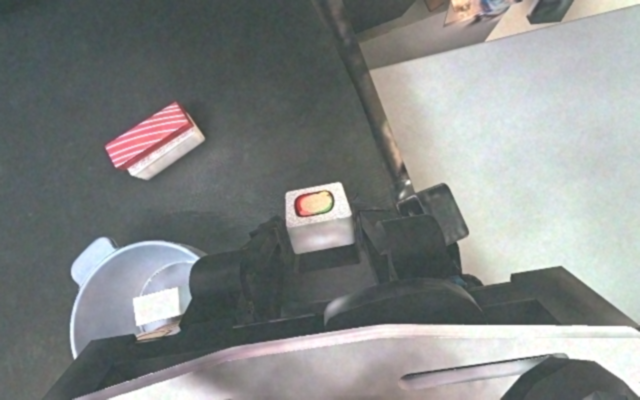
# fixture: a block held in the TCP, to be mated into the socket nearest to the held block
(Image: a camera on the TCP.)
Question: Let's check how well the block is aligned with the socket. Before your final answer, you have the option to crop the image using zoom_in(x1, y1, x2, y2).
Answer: zoom_in(240, 180, 390, 330)
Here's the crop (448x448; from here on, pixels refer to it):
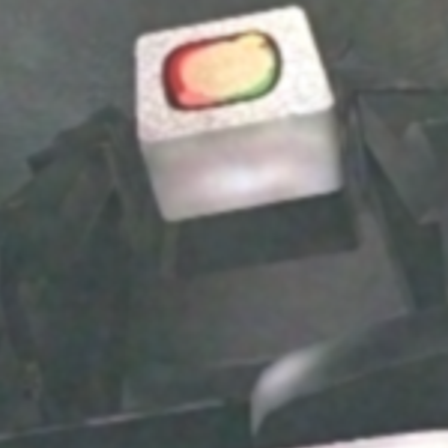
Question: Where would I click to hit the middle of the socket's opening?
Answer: (257, 210)
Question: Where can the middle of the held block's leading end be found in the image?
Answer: (243, 147)
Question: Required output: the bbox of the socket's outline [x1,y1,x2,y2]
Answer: [157, 151, 367, 281]
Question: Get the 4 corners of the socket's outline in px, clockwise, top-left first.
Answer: (169, 179), (338, 151), (367, 248), (157, 281)
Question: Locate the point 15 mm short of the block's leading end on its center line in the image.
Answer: (232, 93)
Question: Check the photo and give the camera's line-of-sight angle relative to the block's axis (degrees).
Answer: 49
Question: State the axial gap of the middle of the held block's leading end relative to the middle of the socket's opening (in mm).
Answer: 15.6
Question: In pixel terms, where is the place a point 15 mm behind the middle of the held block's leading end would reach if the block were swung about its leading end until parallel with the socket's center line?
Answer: (231, 84)
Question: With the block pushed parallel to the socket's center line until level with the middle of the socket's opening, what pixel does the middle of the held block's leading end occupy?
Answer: (255, 208)
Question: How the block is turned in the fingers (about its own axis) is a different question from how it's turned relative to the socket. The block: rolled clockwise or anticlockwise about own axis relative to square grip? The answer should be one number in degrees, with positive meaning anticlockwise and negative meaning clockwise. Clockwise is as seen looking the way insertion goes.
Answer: 3
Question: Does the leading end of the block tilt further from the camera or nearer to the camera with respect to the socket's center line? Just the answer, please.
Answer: Further
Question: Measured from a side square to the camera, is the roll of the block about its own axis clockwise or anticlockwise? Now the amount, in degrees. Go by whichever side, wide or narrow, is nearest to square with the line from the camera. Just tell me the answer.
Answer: 2° clockwise
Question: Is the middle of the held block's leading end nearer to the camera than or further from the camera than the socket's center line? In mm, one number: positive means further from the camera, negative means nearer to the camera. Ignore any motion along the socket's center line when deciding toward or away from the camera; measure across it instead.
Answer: 0.8
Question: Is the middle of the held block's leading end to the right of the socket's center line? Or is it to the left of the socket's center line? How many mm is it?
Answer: 0.4 mm left
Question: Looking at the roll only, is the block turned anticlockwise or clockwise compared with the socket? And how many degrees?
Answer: 2° anticlockwise
